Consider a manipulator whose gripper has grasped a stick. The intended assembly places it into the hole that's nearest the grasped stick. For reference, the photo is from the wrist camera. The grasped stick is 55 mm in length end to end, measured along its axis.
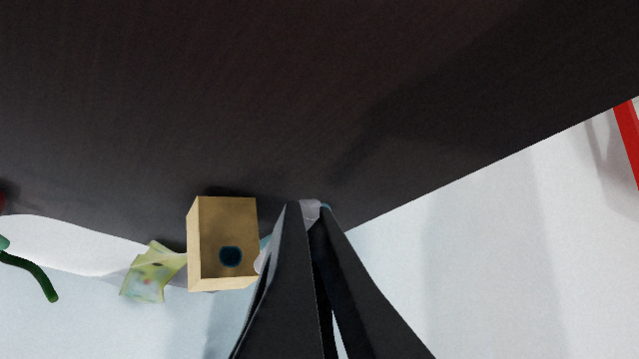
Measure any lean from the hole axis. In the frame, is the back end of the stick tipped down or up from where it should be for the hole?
up

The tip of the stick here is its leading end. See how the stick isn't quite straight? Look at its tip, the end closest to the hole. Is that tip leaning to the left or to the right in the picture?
Right

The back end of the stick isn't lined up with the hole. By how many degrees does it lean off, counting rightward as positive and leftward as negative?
-5.2°

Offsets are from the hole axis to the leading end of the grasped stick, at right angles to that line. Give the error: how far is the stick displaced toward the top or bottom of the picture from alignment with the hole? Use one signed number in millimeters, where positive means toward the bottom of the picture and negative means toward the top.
+8.9 mm

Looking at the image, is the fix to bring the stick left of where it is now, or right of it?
The fix is to bring it left.
